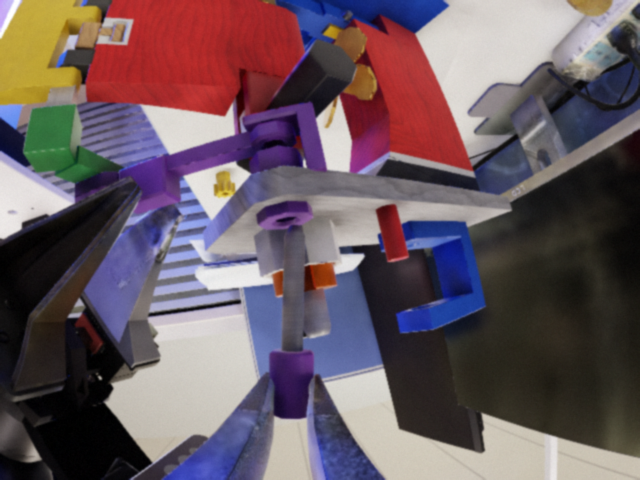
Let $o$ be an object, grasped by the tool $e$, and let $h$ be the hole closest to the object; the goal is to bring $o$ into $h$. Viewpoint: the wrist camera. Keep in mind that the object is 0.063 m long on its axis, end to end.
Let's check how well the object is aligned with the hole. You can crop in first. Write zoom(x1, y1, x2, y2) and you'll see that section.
zoom(200, 180, 350, 330)
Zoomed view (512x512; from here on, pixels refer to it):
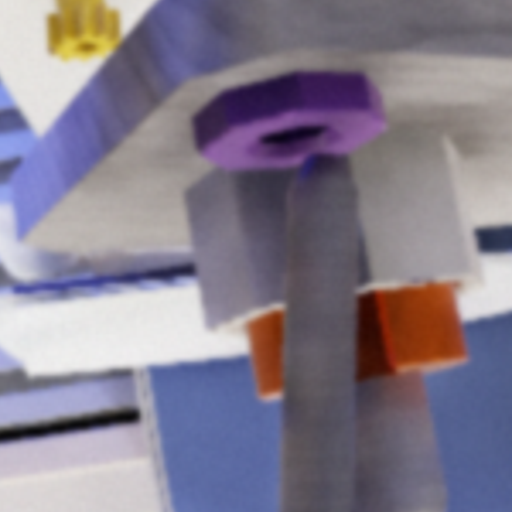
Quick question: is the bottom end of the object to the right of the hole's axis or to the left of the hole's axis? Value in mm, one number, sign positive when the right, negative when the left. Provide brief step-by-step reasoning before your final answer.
Leading end at [324, 156], hole at [293, 142]
Gap along the axis ≈ 2.2 mm
Pushed straight in, it lands at [321, 135]
Its miss has a component of 28.2 px to the right
Scale that way ≈ 10.05 px/mm
Offset = 28.2 / 10.05 = 2.8 mm
Answer: 2.8
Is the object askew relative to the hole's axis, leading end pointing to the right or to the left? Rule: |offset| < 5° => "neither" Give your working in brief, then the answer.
Leading end at [324, 156]
30 mm back along its center line: [316, 464]
If it were straight, that would be at [381, 459]
The difference has a component of 64.5 px to the left
At about 10.54 px/mm, that's 64.5 / 10.54 = 6.1 mm
Its back end leans asin(6.1 / 30) = 12° that way, so its leading end points to the right
Answer: right
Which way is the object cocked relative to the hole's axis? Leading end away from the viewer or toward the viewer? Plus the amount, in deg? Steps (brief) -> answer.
If it were straight, the object would be seen about 75° from end-on
It's seen about 75° from end-on
Its back end leans 75 - 75 = 0°
Answer: 0°
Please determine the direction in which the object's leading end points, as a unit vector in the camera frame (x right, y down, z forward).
[0.01, -0.98, 0.21]
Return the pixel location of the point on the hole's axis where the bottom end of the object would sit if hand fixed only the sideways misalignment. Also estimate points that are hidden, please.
[297, 163]
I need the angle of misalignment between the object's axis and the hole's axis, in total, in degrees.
12°
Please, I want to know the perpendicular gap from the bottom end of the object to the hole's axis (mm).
2.9 mm
